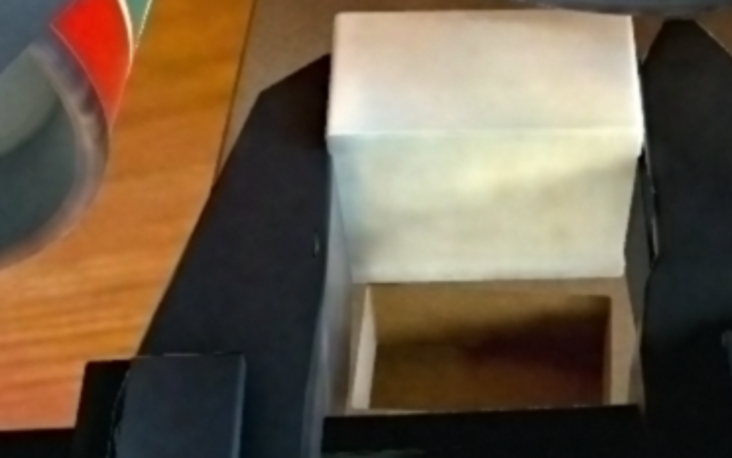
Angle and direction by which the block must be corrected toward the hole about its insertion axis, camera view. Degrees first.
5° clockwise

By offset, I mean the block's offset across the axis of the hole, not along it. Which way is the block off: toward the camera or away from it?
Away from the camera, 5.6 mm.
